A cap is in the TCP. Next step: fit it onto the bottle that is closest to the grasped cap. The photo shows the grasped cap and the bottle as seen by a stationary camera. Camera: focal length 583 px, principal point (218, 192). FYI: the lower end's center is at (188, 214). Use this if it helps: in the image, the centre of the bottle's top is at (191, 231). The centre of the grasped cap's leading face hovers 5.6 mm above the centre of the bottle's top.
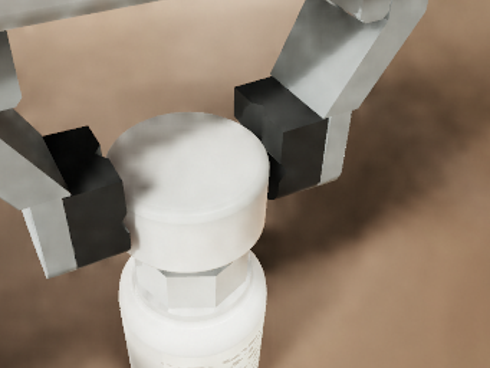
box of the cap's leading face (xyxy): [112, 164, 264, 273]
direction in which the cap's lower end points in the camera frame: [-0.01, 0.73, 0.69]
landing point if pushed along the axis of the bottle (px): (189, 232)

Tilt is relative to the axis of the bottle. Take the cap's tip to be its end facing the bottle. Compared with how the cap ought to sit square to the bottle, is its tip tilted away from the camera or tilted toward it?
Toward it

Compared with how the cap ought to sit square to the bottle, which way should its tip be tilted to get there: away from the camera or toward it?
Away from the camera

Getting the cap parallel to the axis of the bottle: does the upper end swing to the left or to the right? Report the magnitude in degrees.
0.2° right

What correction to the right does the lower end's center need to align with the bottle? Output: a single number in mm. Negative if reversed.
0.4
